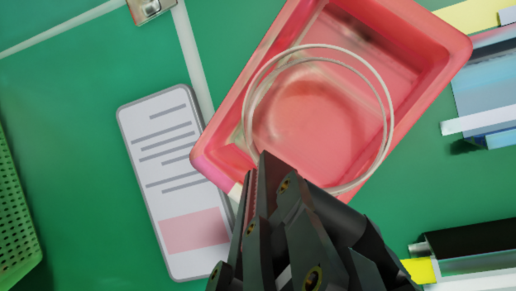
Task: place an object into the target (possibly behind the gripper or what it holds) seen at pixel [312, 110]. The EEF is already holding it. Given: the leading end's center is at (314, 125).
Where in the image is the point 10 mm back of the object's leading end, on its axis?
(311, 128)

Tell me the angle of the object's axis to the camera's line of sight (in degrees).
12.2

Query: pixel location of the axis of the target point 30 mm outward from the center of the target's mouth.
(305, 112)

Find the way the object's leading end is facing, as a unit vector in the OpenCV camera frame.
[0.32, -0.19, 0.93]

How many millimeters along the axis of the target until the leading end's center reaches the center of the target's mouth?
Unclear from nearly end-on: about 0 to 21 mm. A side view would help.

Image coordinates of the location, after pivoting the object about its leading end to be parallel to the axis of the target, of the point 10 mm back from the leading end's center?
(312, 127)

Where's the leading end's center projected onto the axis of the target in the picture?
(310, 110)

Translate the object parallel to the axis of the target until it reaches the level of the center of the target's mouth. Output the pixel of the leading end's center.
(317, 124)

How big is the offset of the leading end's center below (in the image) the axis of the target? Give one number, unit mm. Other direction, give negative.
+8

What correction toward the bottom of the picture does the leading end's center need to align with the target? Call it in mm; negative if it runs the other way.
-8

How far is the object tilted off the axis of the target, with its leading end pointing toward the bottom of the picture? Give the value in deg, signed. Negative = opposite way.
-2.7

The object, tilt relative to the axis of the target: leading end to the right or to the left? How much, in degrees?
3.3° right

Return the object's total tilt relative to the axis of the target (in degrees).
4.3
